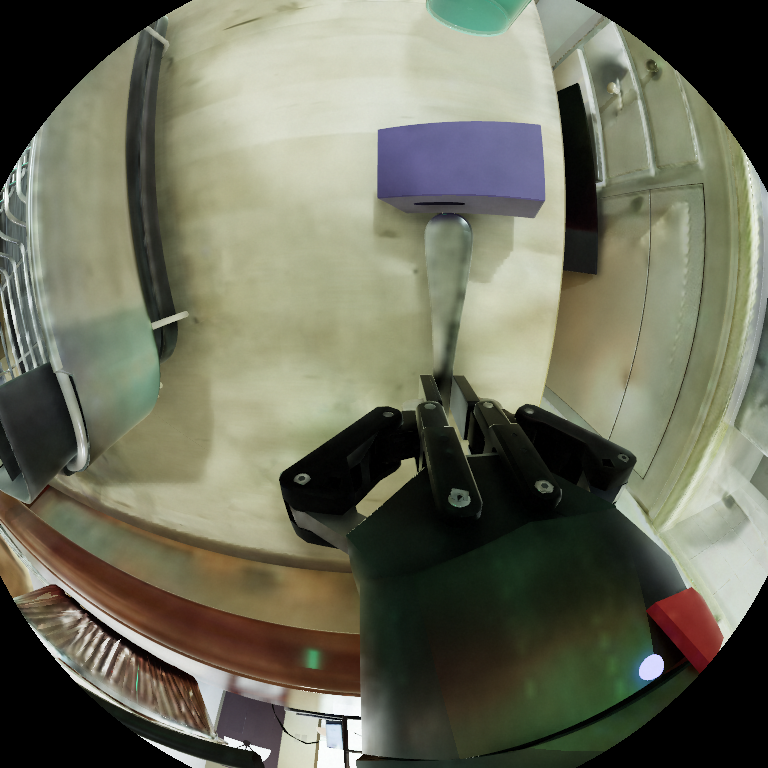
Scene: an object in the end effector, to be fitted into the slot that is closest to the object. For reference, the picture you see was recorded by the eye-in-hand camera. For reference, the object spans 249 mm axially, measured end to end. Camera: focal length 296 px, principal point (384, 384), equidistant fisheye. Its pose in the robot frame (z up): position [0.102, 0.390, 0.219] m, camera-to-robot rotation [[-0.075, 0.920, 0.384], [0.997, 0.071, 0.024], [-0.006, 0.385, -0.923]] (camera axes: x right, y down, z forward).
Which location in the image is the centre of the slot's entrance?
(439, 203)
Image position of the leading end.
(448, 212)
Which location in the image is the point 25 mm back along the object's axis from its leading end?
(448, 260)
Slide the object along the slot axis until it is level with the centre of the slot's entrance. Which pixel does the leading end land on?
(448, 205)
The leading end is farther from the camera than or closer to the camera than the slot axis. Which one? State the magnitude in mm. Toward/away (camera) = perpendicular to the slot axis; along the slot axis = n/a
Hard to tell from this view: probably between 1.0 mm farther and 12.0 mm farther. A closer look or another angle would help.
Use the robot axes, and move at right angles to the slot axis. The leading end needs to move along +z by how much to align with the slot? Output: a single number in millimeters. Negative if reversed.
3.2
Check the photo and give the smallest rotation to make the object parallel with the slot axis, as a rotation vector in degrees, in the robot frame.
[0, -2, -1]
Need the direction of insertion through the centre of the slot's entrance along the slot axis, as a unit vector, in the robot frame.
[-1.00, -0.07, 0.00]
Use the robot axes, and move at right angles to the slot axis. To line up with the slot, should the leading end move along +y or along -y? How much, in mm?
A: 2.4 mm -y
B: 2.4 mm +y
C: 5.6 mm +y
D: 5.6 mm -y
D
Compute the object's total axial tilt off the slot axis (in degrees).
2
